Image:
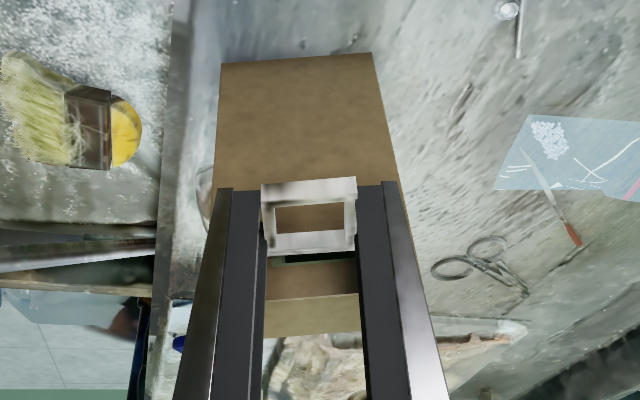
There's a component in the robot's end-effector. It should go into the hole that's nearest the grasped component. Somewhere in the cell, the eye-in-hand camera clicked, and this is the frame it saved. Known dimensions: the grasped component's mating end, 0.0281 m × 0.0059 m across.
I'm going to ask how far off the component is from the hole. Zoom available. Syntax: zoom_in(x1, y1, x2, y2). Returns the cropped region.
zoom_in(230, 80, 500, 350)
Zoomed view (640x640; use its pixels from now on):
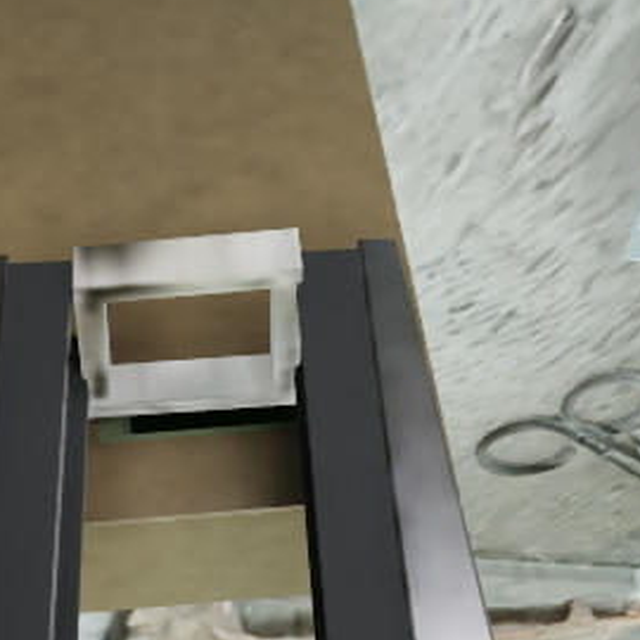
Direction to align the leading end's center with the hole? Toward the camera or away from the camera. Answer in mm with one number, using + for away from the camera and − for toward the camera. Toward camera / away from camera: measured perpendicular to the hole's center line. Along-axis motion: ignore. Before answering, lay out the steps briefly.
Leading end at (191, 392), hole at (242, 393)
Gap along the axis ≈ 2.0 mm
Pushed straight in, it lands at (192, 400)
Its miss has a component of 3.4 px toward the camera
Scale that way ≈ 6.29 px/mm
Offset = 3.4 / 6.29 = 0.5 mm
Final answer: 0.5
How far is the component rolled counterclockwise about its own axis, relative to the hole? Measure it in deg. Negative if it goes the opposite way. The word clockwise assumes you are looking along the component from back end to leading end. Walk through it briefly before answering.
Across its leading end, its midline runs from (87, 399) to (296, 385)
Matched to the hole, that would run from (87, 401) to (296, 383)
So it's rolled about 1° clockwise
Final answer: -1
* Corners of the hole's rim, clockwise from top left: (121, 373), (355, 354), (366, 415), (123, 435)
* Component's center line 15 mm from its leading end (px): (183, 325)
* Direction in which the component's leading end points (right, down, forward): [0.05, 0.62, 0.78]
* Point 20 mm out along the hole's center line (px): (239, 304)
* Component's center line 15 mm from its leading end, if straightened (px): (185, 325)
